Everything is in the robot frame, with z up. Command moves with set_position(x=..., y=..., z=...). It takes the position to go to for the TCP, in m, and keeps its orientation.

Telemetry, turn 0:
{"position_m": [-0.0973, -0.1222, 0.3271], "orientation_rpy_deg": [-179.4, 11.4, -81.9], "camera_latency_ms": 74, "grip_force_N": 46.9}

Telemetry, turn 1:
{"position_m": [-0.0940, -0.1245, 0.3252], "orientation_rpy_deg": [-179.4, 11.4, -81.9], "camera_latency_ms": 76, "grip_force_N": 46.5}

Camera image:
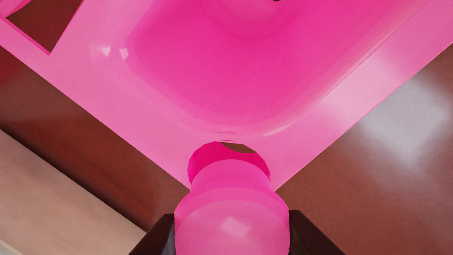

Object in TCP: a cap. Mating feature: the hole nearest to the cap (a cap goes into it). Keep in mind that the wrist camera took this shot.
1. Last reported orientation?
[-179.4, 11.4, -81.9]
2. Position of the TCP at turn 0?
[-0.0973, -0.1222, 0.3271]
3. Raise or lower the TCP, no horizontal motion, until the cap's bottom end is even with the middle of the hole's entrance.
set_position(x=-0.0940, y=-0.1245, z=0.3174)
